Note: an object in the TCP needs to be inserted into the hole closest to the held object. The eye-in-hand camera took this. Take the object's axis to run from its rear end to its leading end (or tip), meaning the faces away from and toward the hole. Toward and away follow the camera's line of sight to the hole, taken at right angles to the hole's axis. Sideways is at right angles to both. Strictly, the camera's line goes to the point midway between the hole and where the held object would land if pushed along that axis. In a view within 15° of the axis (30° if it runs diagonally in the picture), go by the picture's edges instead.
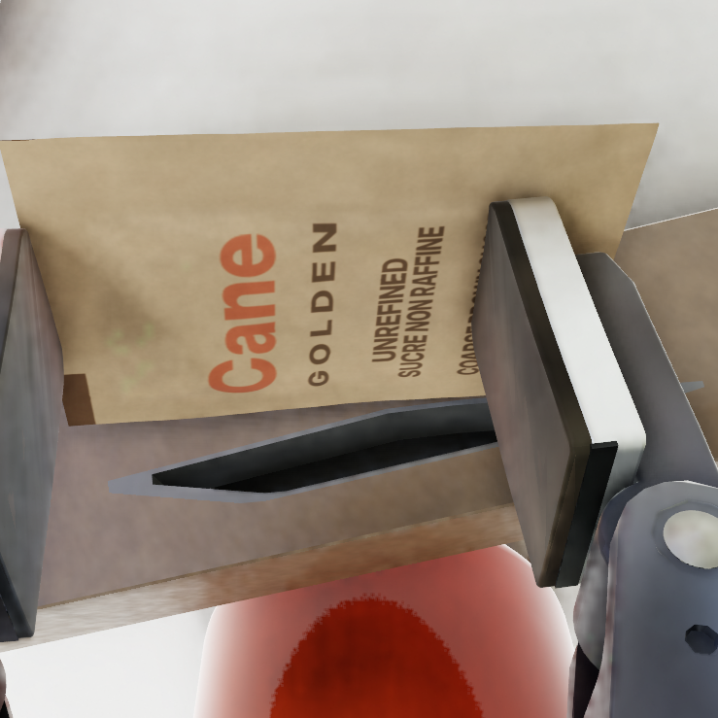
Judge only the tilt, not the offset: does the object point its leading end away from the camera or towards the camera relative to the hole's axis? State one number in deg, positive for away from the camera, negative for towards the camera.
-11
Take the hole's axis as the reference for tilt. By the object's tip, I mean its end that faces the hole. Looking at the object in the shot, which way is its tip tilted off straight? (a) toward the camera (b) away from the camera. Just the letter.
a
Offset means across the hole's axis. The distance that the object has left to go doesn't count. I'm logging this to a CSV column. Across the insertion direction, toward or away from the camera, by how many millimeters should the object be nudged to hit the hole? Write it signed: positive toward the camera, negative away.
3.1
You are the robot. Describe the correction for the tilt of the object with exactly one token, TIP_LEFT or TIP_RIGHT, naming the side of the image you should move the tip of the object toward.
TIP_RIGHT
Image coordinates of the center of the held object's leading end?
(327, 406)
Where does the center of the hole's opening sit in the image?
(396, 437)
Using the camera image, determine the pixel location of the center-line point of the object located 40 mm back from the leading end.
(339, 151)
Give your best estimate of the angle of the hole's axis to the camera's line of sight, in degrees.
22 deg
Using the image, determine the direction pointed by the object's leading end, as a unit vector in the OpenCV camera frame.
[-0.05, 0.66, 0.75]
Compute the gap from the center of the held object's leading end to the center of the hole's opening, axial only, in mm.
12.4 mm
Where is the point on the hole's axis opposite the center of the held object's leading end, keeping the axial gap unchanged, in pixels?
(382, 404)
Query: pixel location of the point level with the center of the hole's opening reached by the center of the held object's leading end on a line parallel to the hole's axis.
(345, 439)
